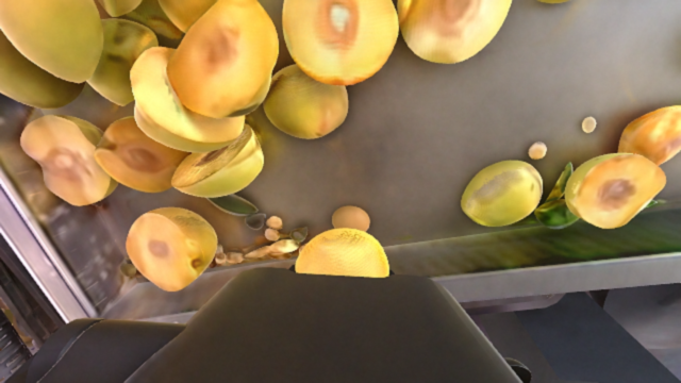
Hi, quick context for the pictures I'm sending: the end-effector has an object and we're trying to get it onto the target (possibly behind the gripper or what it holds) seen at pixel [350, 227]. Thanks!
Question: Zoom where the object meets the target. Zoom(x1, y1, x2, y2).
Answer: zoom(240, 190, 420, 370)
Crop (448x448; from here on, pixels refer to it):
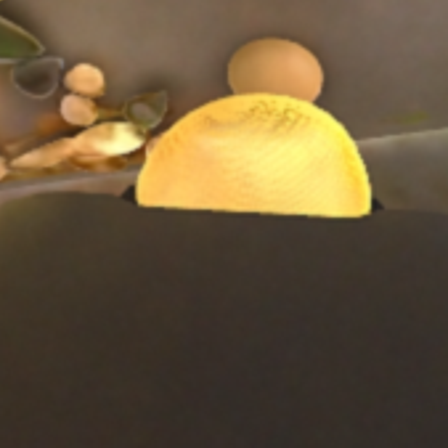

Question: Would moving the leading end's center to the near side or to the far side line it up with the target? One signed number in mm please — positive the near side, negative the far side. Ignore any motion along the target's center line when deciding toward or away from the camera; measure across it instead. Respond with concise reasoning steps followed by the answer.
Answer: Leading end at [257, 211], target at [274, 92]
Gap along the axis ≈ 70.4 mm
Pushed straight on, it lands at [267, 71]
Its miss has a component of 20.7 px to the near side
Scale that way ≈ 2.64 px/mm
Offset = 20.7 / 2.64 = 7.8 mm
So: -7.8

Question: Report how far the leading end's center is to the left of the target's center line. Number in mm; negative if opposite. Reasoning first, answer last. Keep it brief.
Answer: Leading end at [257, 211], target at [274, 92]
Gap along the axis ≈ 70.4 mm
Pushed straight on, it lands at [267, 71]
Its miss has a component of 8.6 px left
Scale that way ≈ 3.0 px/mm
Offset = 8.6 / 3.0 = 2.9 mm
So: 2.9
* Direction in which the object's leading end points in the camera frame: [0.04, -0.30, 0.95]
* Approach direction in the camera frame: [0.06, -0.38, 0.92]
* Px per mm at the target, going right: 3.0
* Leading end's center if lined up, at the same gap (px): [267, 238]
